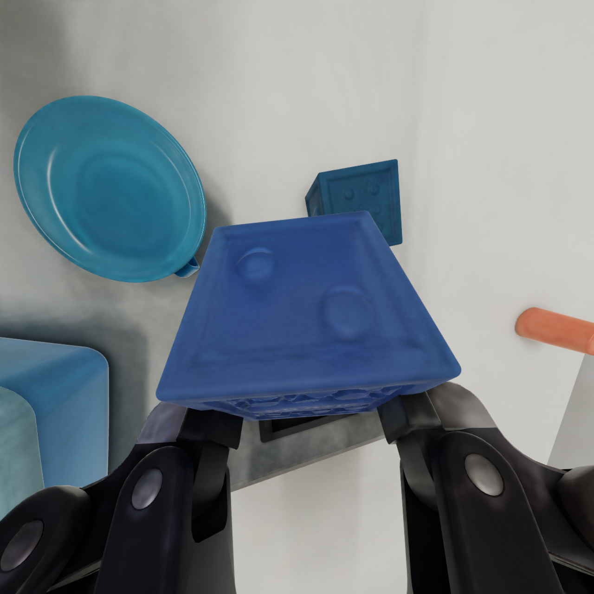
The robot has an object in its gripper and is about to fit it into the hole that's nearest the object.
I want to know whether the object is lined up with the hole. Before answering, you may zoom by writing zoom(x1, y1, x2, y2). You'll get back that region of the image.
zoom(160, 200, 490, 530)
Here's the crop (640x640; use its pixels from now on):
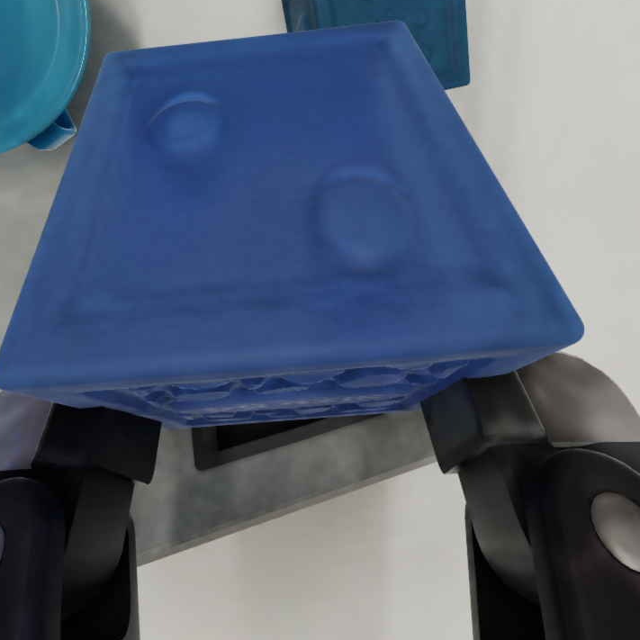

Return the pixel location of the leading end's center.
(282, 293)

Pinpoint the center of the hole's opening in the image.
(278, 325)

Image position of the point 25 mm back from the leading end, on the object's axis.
(276, 244)

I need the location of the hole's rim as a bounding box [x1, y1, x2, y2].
[185, 234, 404, 458]

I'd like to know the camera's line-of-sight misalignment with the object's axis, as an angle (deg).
22

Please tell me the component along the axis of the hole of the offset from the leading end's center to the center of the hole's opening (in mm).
28.9

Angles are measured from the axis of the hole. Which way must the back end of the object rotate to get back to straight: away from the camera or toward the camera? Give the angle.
Away from the camera, 6°

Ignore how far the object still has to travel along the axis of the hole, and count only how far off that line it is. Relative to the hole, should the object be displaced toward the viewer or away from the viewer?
Away from the viewer

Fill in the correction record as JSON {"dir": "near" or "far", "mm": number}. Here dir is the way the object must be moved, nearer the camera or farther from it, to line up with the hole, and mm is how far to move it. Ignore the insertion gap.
{"dir": "far", "mm": 4.5}

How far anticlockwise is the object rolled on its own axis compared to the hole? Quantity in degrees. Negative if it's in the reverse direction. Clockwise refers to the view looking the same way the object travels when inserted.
-11

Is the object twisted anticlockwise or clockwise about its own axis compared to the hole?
clockwise

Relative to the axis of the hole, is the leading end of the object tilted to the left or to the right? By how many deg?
0°

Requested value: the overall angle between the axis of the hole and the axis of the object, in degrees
6
